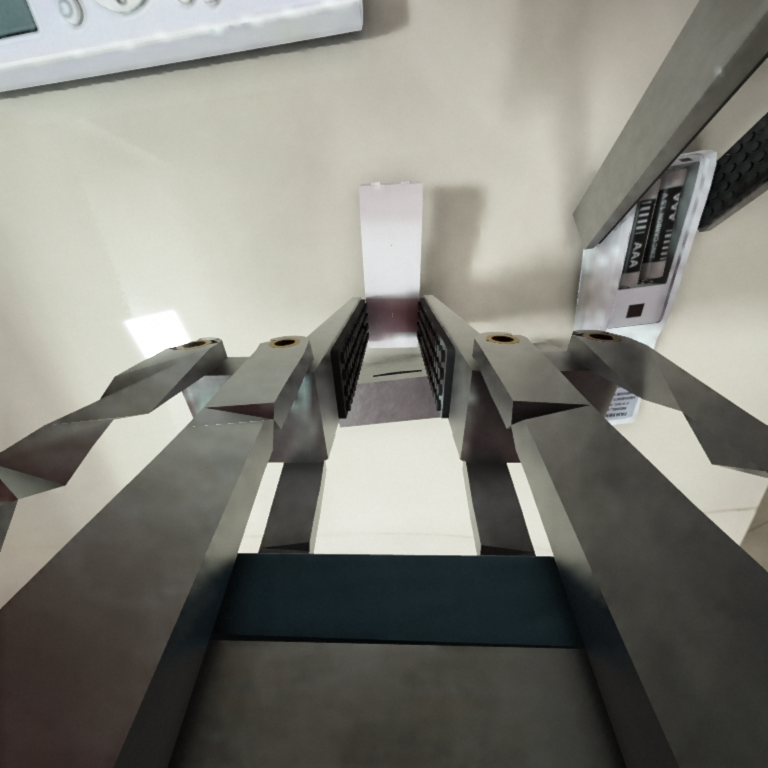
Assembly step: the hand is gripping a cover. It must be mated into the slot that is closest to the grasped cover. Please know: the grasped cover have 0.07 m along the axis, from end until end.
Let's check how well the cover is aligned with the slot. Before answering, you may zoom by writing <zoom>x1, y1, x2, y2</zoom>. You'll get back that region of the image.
<zoom>180, 110, 520, 450</zoom>
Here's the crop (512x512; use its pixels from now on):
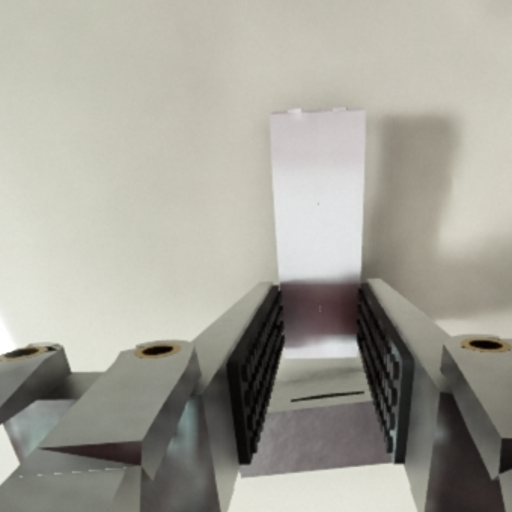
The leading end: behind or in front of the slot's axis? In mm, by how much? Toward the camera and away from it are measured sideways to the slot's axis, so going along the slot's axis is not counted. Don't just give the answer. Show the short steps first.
Leading end at [320, 356], slot at [327, 395]
Gap along the axis ≈ 13.8 mm
Pushed straight in, it lands at [325, 394]
Its miss has a component of 2.1 px away from the viewer
Scale that way ≈ 0.9 px/mm
Offset = 2.1 / 0.9 = 2.3 mm
Answer: Behind, 2.3 mm
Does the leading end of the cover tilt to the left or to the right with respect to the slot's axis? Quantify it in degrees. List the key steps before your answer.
Leading end at [320, 356]
50 mm back along its center line: [318, 193]
If it were straight, that would be at [300, 196]
The difference has a component of 18.2 px to the right
At about 3.39 px/mm, that's 18.2 / 3.39 = 5.4 mm
Its rear end leans asin(5.4 / 50) = 6° that way, so its leading end points to the left
Answer: Left, 6 degrees
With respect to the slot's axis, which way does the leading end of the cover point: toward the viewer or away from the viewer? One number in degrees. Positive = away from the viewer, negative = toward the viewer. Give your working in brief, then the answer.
If it were straight, the cover would be seen about 77° from end-on
It's seen about 69° from end-on
Its rear end leans 77 - 69 = 8° toward the viewer, so its leading end points away from the viewer
Answer: 8
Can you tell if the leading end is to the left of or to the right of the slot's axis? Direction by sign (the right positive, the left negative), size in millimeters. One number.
-0.5
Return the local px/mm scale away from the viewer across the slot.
0.9
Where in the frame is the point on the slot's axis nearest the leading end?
[322, 358]
